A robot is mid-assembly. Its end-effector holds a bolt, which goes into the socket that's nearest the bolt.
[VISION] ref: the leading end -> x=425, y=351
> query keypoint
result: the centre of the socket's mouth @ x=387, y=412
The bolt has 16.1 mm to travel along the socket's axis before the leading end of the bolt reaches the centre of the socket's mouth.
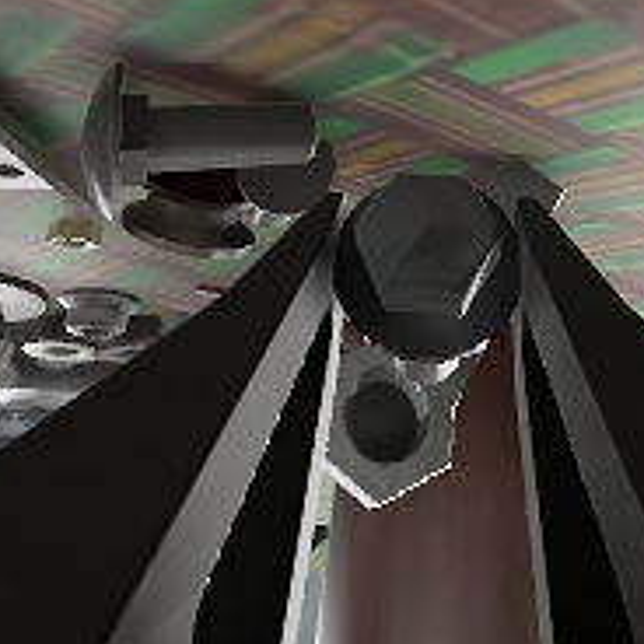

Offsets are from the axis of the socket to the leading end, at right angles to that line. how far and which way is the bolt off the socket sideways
4.7 mm right
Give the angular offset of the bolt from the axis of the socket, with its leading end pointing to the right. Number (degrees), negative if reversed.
+5
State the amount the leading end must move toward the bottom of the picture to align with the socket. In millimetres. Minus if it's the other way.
+6.6
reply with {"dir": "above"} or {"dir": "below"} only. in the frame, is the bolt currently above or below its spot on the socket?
{"dir": "above"}
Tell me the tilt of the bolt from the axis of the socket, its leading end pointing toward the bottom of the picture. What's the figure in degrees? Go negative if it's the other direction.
+14
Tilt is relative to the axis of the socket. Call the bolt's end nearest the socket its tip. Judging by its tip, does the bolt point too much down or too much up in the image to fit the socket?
down
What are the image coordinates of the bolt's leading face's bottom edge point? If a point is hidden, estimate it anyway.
x=426, y=388
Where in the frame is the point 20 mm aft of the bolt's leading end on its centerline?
x=427, y=288
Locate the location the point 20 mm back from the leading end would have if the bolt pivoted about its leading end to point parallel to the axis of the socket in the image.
x=441, y=325
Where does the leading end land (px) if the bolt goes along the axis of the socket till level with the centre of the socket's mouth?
x=415, y=367
